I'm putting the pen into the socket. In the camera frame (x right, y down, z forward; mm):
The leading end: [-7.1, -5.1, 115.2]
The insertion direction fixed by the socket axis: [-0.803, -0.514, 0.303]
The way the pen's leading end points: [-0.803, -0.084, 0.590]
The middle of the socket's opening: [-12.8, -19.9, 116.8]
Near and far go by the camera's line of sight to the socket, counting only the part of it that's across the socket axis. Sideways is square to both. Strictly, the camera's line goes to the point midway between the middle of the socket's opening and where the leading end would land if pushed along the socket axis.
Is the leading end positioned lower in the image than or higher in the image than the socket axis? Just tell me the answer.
Lower

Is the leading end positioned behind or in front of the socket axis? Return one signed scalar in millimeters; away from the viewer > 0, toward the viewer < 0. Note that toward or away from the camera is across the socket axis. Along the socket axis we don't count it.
1.9

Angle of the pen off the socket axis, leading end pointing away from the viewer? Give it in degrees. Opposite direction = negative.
21

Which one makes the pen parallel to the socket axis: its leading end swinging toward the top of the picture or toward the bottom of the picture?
Up
